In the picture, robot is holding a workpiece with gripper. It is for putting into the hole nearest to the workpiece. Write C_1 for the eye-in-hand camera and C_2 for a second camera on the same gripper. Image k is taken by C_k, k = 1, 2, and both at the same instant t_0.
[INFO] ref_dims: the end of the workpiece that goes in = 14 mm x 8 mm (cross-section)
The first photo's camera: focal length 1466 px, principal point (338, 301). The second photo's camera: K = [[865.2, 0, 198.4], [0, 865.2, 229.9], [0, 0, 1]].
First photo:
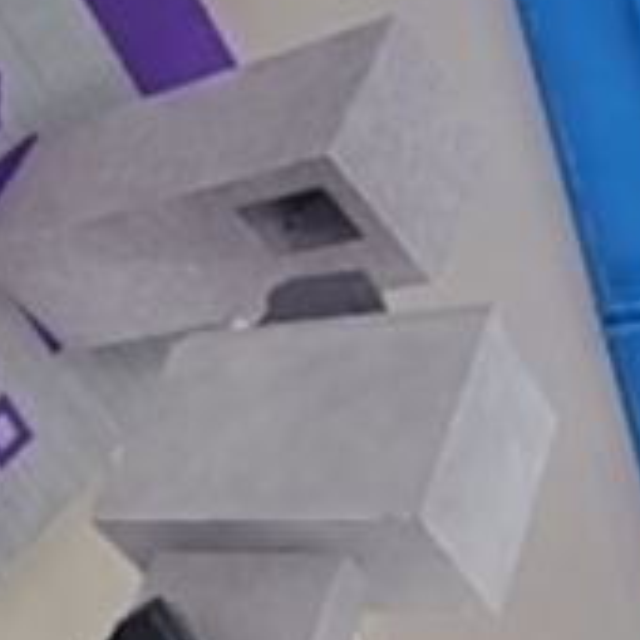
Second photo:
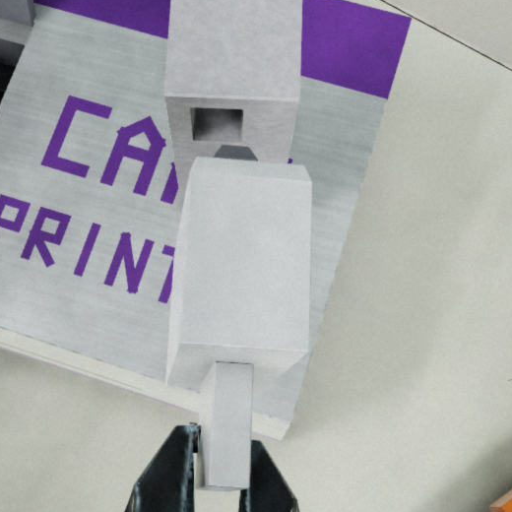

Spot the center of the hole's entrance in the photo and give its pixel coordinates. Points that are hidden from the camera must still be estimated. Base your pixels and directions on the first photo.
(298, 223)
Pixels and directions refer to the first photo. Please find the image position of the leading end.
(337, 285)
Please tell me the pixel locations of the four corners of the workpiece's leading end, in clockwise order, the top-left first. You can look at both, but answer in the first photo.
(285, 273), (366, 263), (391, 298), (310, 306)
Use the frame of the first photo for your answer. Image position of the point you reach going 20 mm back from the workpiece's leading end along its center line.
(283, 412)
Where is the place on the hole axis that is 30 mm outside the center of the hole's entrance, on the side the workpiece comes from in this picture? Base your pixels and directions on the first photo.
(210, 403)
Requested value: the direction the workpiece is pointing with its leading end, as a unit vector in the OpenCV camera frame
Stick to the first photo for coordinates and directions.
[0.32, -0.75, 0.57]
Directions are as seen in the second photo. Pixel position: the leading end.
(231, 156)
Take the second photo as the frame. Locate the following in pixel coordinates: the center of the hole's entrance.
(217, 125)
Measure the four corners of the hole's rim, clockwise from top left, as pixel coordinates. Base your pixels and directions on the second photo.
(189, 107), (243, 109), (241, 142), (192, 140)
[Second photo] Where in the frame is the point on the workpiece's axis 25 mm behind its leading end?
(225, 288)
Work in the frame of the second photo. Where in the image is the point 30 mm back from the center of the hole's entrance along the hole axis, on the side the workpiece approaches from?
(208, 273)
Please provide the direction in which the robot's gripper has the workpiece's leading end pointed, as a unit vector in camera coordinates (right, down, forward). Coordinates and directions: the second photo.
[0.06, -0.95, 0.31]
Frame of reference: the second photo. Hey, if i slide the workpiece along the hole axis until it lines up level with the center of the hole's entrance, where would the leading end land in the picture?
(234, 107)
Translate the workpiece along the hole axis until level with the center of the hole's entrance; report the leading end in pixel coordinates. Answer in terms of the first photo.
(363, 228)
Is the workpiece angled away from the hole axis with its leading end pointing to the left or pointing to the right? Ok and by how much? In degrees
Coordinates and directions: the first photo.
0.9° left
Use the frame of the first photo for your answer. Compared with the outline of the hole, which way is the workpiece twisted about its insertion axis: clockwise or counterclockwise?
It's twisted clockwise.
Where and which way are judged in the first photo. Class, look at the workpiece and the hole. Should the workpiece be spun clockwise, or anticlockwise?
anticlockwise
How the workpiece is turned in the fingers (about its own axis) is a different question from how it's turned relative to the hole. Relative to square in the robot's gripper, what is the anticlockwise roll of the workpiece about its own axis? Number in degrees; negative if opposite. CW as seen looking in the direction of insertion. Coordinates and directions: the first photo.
-5.4
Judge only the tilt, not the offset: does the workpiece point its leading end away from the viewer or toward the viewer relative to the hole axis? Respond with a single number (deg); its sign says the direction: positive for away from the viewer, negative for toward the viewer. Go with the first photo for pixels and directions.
0.9
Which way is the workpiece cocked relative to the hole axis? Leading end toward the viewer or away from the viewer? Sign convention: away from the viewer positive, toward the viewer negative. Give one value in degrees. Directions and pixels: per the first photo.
0.9
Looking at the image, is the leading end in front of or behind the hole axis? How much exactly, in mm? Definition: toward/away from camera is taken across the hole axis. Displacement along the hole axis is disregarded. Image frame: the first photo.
5 mm in front
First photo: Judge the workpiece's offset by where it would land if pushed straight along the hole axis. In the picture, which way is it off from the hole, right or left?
right
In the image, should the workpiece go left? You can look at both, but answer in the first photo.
Yes
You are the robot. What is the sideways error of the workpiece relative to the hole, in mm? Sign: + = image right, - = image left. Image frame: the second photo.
+3 mm
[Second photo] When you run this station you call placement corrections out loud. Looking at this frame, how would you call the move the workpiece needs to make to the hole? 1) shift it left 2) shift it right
1
